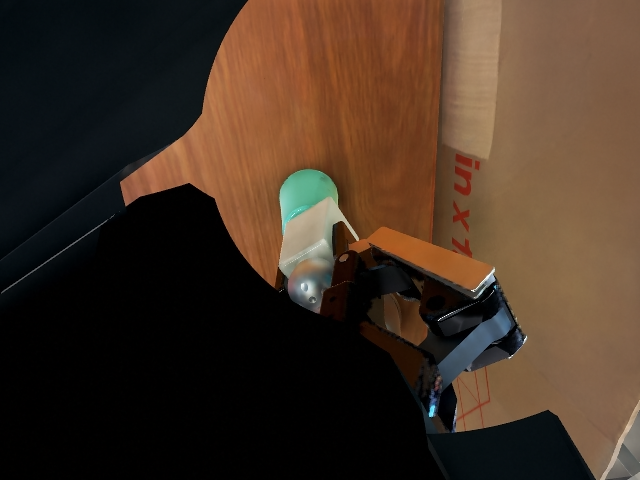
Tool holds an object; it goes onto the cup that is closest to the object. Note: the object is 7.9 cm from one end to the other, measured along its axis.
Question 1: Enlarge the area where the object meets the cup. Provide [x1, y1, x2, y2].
[200, 150, 410, 360]
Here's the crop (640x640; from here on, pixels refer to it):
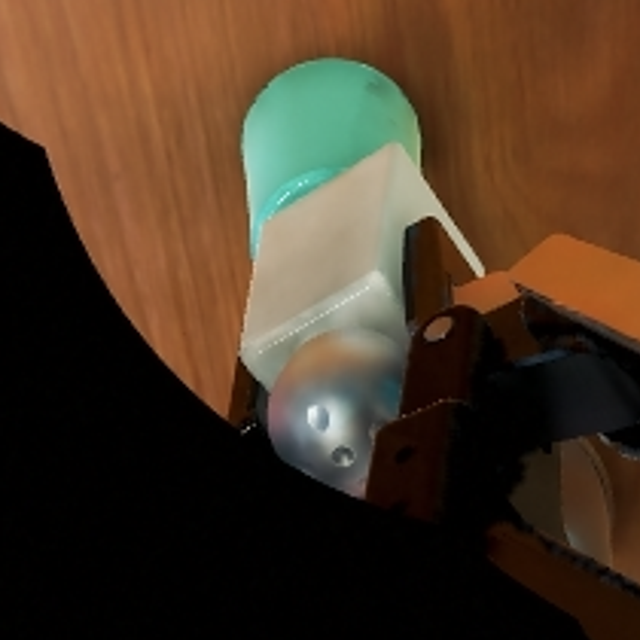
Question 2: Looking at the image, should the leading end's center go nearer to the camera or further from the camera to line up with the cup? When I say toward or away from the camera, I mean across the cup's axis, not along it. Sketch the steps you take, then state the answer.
Leading end at [373, 246], cup at [340, 252]
Gap along the axis ≈ 5.2 mm
Pushed straight on, it lands at [371, 236]
Its miss has a component of 12.6 px nearer to the camera
Scale that way ≈ 4.12 px/mm
Offset = 12.6 / 4.12 = 3.1 mm
Final answer: further
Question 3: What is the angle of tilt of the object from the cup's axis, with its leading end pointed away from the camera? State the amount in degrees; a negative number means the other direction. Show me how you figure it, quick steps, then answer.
If it were straight, the object would be seen about 26° from end-on
It's seen about 23° from end-on
Its rear end leans 26 - 23 = 3° nearer to the camera, so its leading end points further from the camera
Final answer: +3
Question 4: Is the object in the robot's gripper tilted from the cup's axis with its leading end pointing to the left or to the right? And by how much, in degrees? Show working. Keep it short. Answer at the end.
Leading end at [373, 246]
50 mm back along its center line: [356, 360]
If it were straight, that would be at [391, 372]
The difference has a component of 33.1 px to the left
At about 5.82 px/mm, that's 33.1 / 5.82 = 5.7 mm
Its rear end leans asin(5.7 / 50) = 7° that way, so its leading end points to the right
Final answer: right, 7°
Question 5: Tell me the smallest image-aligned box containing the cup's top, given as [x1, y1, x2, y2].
[253, 171, 425, 327]
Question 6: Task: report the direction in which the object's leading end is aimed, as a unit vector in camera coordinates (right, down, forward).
[0.06, -0.41, 0.91]
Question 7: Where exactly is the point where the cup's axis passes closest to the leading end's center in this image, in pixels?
[340, 263]
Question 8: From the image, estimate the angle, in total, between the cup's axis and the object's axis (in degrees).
7°
